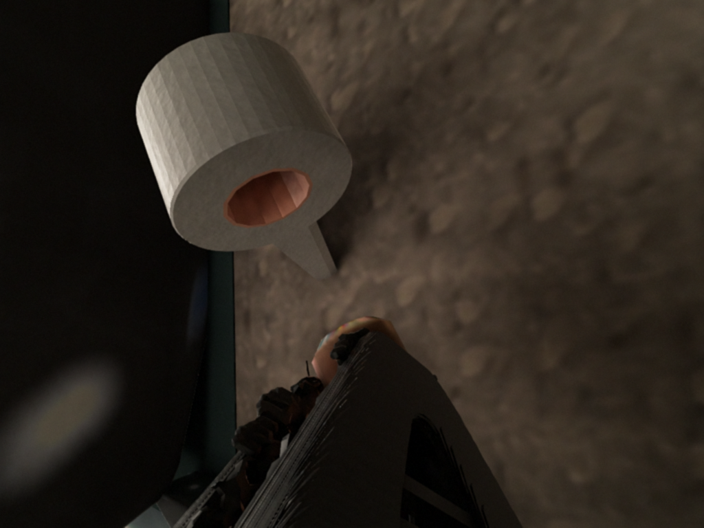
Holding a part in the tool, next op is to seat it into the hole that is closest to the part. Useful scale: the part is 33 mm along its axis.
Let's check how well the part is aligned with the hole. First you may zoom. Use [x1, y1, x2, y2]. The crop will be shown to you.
[150, 40, 490, 380]
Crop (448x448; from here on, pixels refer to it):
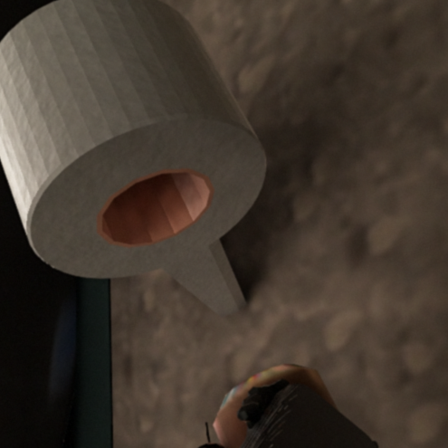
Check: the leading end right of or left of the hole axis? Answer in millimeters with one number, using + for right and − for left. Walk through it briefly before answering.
Leading end at [260, 384], hole at [157, 210]
Gap along the axis ≈ 32.7 mm
Pushed straight in, it lands at [174, 203]
Its miss has a component of 18.2 px right
Scale that way ≈ 6.24 px/mm
Offset = 18.2 / 6.24 = 2.9 mm
So: 2.9
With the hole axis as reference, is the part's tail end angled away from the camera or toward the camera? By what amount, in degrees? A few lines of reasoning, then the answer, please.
If it were straight, the part would be seen about 79° from end-on
It's seen about 74° from end-on
Its tail end leans 79 - 74 = 5° toward the camera, so its leading end points away from the camera
So: toward, 5 deg
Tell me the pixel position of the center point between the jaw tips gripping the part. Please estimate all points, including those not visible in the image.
[281, 441]
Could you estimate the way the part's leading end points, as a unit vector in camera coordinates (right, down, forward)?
[-0.43, -0.80, 0.42]
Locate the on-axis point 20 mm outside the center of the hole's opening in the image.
[205, 316]
